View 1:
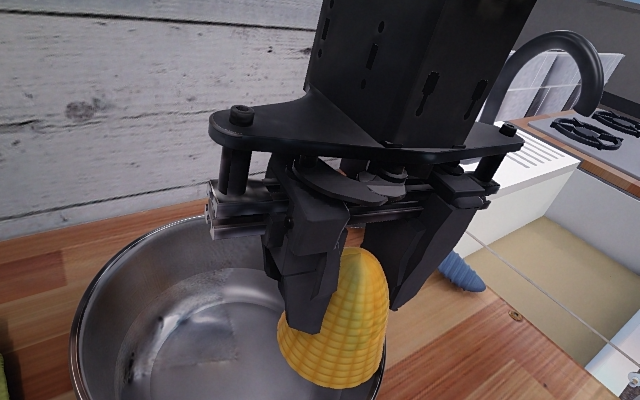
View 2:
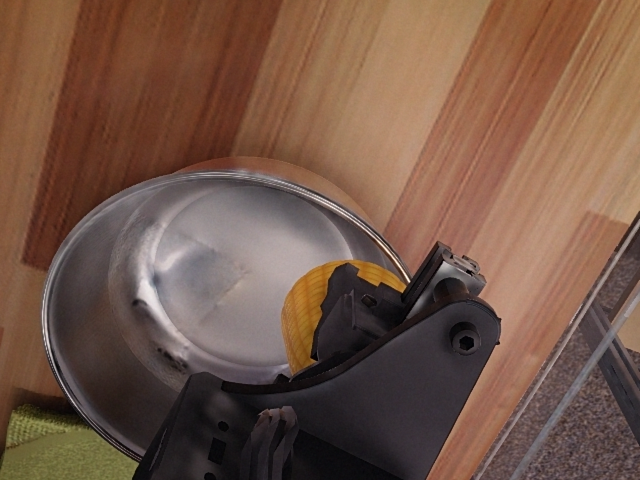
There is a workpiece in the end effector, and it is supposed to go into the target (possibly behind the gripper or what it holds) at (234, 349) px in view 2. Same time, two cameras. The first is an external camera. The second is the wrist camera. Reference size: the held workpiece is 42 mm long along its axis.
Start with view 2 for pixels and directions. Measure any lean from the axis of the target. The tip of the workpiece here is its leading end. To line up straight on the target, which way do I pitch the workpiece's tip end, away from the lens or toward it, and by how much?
Toward the lens, 4.6°
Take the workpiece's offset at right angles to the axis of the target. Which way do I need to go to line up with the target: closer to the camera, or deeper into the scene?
Deeper into the scene.
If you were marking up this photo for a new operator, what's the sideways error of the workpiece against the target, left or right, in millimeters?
Right, 33 mm
